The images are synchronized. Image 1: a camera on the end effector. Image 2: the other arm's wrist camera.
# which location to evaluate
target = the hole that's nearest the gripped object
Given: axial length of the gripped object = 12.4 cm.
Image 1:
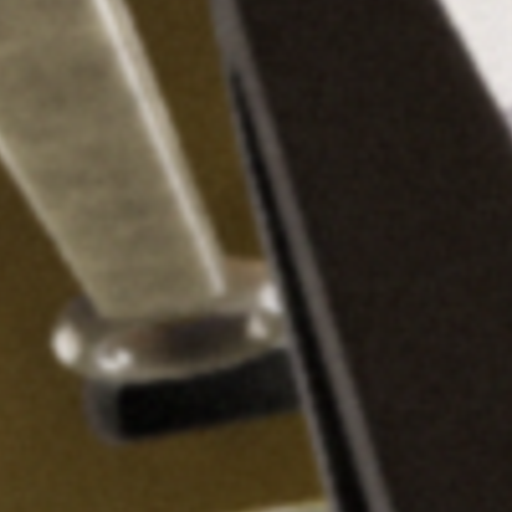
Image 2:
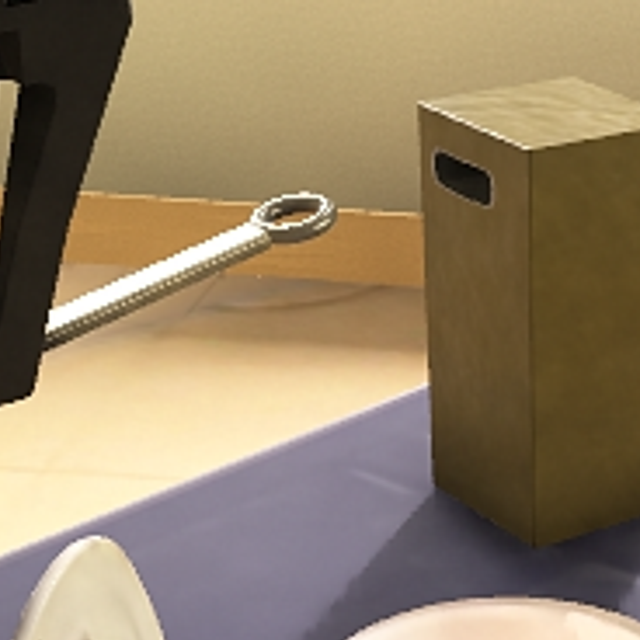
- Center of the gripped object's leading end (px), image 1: (195, 355)
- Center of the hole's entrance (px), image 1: (215, 380)
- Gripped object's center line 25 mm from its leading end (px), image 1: (144, 254)
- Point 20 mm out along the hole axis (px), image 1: (203, 364)
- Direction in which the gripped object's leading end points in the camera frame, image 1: [0.18, 0.34, 0.92]
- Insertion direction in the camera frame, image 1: [0.11, 0.15, 0.98]
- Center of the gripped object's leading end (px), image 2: (330, 202)
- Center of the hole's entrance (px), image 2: (462, 179)
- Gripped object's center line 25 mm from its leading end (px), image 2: (227, 249)
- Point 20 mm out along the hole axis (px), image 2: (382, 193)
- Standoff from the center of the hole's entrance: 32.3 mm
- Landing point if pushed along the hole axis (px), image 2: (462, 178)
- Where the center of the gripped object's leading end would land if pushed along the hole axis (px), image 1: (216, 381)

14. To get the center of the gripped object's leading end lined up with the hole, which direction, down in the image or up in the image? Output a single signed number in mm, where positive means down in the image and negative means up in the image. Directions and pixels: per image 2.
0.2

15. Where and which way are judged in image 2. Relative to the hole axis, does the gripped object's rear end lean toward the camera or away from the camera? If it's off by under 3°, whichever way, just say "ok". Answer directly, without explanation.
ok

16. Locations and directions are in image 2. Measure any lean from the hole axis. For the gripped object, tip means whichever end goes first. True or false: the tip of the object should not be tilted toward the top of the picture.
True

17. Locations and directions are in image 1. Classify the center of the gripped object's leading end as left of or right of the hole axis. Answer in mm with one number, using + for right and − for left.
0.1

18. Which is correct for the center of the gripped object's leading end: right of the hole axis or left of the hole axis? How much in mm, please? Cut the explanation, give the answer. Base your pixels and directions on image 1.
0.1 mm right
